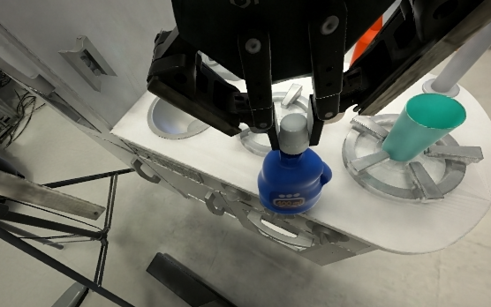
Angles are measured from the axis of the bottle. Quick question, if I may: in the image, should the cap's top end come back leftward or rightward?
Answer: It should come back 3.5° rightward.

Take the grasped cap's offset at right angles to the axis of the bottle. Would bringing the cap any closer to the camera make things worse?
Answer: No

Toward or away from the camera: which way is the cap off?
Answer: Away from the camera

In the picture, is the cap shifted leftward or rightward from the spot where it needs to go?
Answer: It's shifted rightward.

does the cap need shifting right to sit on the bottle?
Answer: no
